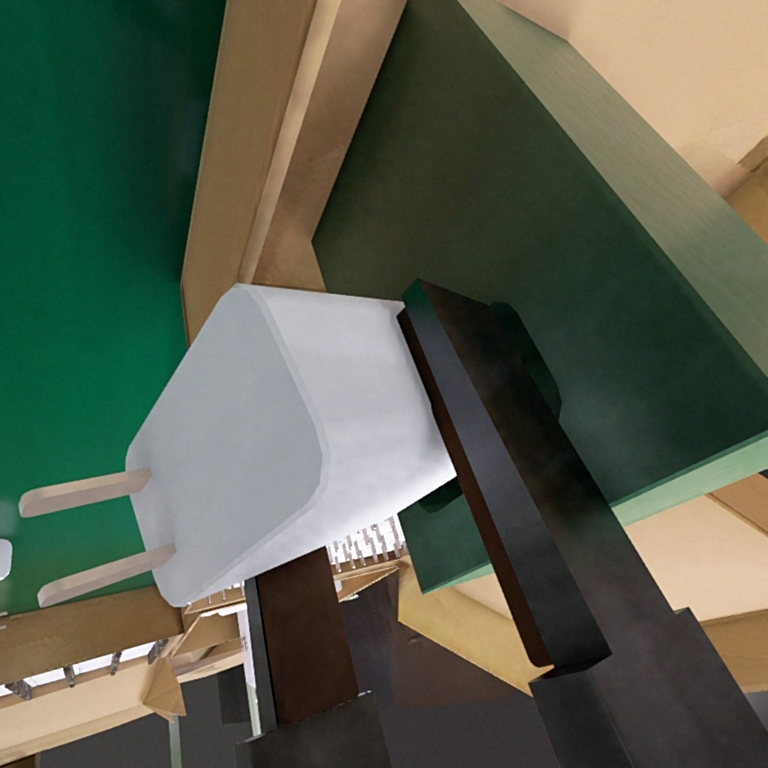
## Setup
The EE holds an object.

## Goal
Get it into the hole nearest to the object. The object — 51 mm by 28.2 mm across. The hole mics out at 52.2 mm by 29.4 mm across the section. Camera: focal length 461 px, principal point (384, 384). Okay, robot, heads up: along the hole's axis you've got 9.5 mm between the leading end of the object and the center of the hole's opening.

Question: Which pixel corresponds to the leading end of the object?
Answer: (416, 422)
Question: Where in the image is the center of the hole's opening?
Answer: (458, 417)
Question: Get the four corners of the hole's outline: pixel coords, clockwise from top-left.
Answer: (502, 286), (575, 416), (423, 521), (388, 418)
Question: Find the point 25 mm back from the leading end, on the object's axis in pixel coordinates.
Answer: (331, 439)
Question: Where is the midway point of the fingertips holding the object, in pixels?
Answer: (341, 407)
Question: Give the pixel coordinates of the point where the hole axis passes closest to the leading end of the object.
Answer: (423, 419)
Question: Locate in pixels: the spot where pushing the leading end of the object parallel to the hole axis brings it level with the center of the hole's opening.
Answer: (451, 419)
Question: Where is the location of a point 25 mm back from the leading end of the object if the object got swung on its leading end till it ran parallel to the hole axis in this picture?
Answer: (307, 429)
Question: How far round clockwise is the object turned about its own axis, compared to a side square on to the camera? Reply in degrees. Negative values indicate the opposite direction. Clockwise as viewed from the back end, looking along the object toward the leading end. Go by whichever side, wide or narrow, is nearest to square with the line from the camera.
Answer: -21
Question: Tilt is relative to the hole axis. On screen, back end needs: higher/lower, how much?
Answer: Higher, 5°
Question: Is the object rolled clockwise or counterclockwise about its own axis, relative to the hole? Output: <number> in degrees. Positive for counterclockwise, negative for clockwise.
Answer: -1
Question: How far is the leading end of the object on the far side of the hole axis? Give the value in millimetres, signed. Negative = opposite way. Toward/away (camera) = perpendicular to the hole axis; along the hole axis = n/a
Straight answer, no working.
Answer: 2.6
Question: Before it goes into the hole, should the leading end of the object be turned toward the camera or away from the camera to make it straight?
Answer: toward
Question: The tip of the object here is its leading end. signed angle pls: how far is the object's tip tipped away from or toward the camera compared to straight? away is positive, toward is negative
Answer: +18°
